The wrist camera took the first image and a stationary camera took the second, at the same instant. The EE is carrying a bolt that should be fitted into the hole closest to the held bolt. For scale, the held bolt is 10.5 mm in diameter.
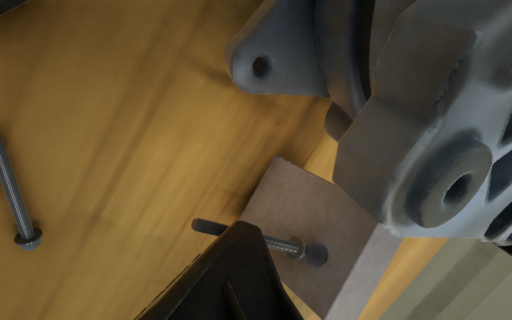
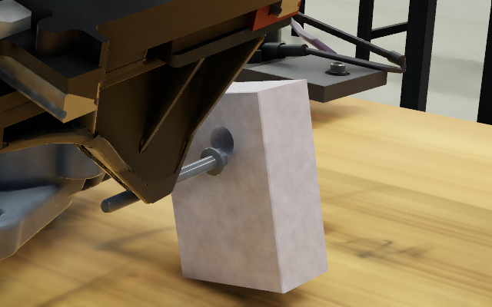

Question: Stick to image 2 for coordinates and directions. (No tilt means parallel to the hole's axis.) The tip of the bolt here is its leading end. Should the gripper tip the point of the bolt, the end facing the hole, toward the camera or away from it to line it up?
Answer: Toward the camera

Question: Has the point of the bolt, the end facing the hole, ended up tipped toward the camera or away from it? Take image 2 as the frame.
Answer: Away from it

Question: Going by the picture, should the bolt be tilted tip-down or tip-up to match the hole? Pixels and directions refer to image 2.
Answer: tip-down

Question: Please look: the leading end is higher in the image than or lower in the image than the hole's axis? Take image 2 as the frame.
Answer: lower

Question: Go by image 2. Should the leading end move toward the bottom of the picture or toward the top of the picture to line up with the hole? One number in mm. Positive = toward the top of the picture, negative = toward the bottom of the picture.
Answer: 5.7
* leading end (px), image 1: (303, 249)
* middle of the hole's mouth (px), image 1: (316, 254)
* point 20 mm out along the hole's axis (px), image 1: (290, 245)
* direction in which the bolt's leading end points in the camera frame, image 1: [0.73, 0.32, 0.61]
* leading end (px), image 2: (221, 157)
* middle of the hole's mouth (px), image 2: (221, 141)
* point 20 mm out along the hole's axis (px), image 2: (183, 152)
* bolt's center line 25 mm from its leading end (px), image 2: (177, 176)
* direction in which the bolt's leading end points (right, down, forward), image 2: [0.60, -0.26, 0.76]
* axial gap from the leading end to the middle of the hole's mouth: 2.9 mm
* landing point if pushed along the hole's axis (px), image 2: (226, 156)
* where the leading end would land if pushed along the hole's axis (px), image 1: (306, 251)

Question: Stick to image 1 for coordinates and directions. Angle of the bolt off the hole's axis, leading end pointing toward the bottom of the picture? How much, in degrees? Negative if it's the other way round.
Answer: -3.1

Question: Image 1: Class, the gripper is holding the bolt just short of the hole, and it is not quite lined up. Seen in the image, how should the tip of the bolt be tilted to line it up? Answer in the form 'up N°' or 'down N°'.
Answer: down 3.1°
